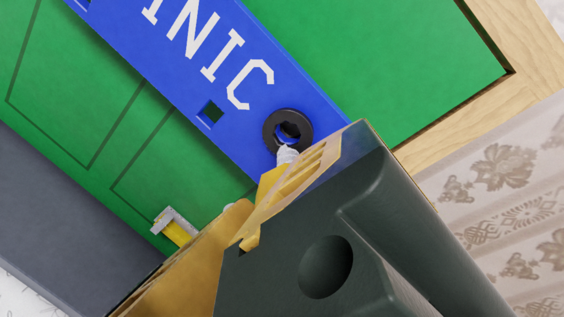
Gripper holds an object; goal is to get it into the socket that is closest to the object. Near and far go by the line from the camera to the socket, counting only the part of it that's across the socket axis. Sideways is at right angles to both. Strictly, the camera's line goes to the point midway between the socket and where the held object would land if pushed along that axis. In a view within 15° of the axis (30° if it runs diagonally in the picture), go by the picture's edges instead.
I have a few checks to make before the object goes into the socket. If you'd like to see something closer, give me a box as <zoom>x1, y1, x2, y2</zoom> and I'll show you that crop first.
<zoom>230, 90, 340, 200</zoom>
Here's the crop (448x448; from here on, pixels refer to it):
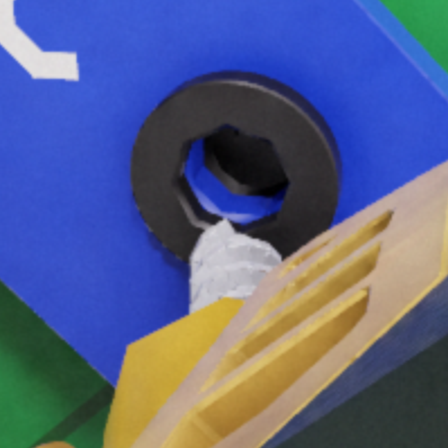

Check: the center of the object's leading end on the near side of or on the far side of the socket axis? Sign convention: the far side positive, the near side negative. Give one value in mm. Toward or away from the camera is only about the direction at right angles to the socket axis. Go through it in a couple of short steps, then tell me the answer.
Leading end at (235, 255), socket at (231, 184)
Gap along the axis ≈ 2.3 mm
Pushed straight in, it lands at (239, 246)
Its miss has a component of 50.9 px to the far side
Scale that way ≈ 7.84 px/mm
Offset = 50.9 / 7.84 = 6.5 mm
=> 6.5

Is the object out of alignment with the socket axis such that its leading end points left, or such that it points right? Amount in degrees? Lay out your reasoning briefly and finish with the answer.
Leading end at (235, 255)
10 mm back along its center line: (237, 303)
If it were straight, that would be at (214, 296)
The difference has a component of 24.0 px right
At about 9.47 px/mm, that's 24.0 / 9.47 = 2.5 mm
Its rear end leans asin(2.5 / 10) = 14° that way, so its leading end points left
=> 14 degrees left

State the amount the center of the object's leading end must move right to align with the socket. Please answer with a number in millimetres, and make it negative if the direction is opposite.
-4.1

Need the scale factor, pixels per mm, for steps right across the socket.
8.9

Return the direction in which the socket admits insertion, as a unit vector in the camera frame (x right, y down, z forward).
[0.24, -0.45, 0.86]

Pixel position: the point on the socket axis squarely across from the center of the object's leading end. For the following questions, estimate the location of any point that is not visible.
(226, 192)

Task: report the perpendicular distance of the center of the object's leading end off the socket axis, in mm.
7.7

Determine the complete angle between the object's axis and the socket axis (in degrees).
15
